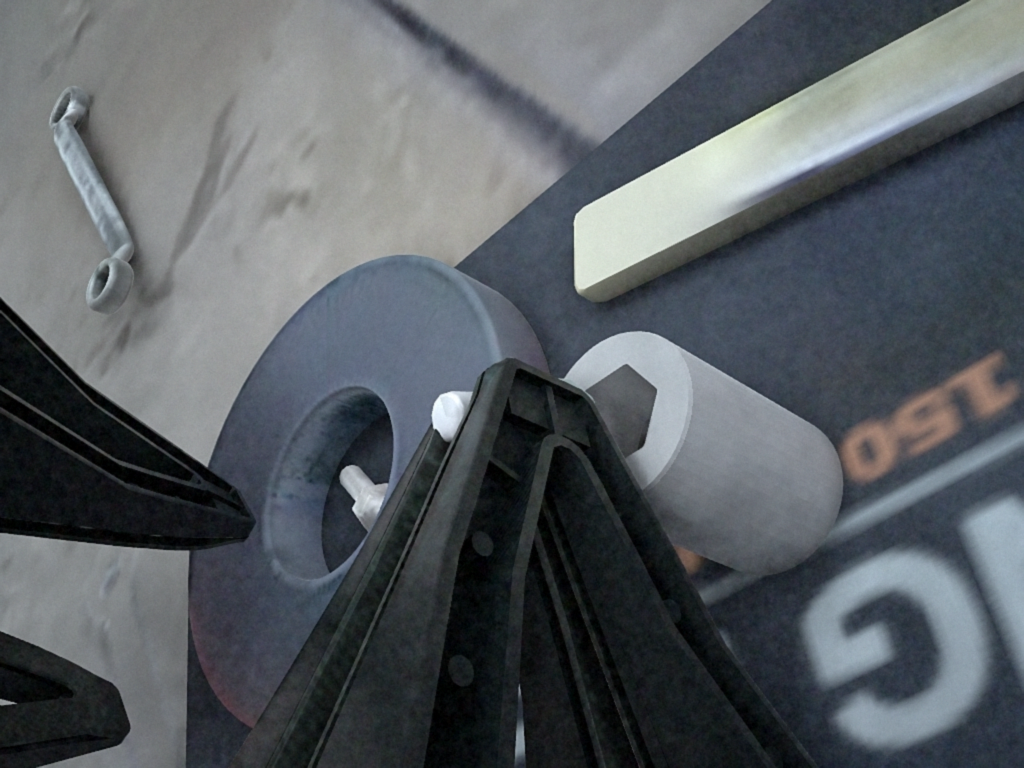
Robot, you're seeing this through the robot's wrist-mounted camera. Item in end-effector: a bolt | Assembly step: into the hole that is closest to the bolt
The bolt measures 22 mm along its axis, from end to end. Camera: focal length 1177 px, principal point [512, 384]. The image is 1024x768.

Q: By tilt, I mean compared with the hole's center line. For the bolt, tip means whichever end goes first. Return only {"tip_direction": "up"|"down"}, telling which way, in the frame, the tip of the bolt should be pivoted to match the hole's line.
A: {"tip_direction": "down"}
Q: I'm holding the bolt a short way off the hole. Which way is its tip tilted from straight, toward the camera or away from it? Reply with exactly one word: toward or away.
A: away
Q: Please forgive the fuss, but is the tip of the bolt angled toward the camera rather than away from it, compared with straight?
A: No
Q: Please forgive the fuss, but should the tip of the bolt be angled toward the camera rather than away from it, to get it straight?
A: Yes
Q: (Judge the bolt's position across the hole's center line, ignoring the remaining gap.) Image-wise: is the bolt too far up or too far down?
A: Too far down
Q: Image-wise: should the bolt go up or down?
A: Up
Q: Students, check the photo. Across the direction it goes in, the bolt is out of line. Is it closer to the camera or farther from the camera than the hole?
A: Farther
